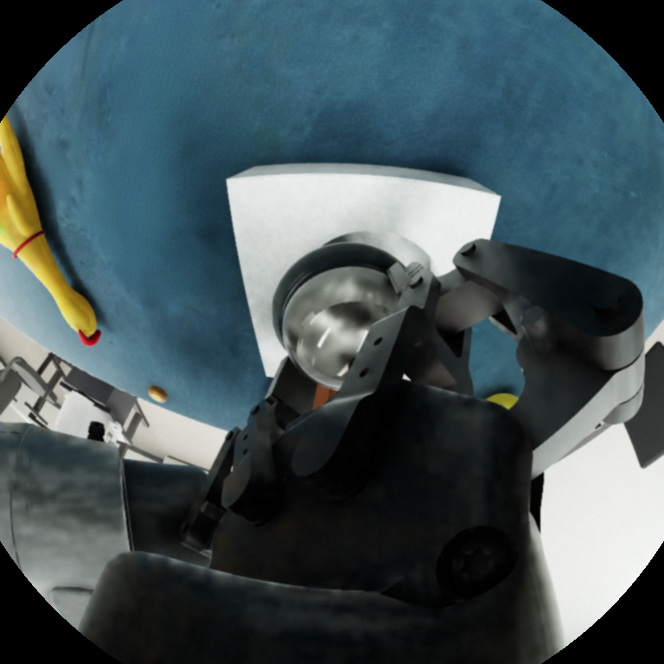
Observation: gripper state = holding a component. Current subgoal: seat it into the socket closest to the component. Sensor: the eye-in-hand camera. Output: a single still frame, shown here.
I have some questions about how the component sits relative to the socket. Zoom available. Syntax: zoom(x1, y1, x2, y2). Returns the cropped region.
zoom(200, 140, 550, 490)
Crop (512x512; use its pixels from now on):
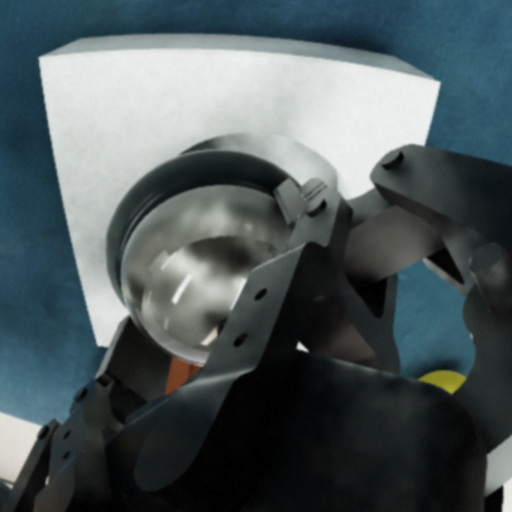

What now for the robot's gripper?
Tilt the component's rear end 7.4 deg left and 7.7 deg to the far side, pivoting on its leading end. Shift the component 12.7 mm right and 3.3 mm to the near side. Then slide it straight in.

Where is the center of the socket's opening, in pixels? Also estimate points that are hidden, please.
(248, 235)

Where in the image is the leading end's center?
(215, 255)

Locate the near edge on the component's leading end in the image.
(210, 148)

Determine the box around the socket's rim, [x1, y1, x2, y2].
[141, 132, 355, 311]

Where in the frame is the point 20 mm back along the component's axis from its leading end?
(220, 286)

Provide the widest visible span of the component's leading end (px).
216

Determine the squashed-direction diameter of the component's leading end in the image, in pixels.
187

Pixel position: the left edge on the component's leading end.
(106, 263)

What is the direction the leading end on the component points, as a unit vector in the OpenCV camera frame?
[-0.04, -0.56, 0.83]

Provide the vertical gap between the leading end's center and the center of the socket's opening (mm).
8.0

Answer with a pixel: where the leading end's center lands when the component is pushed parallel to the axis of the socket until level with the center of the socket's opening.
(216, 242)
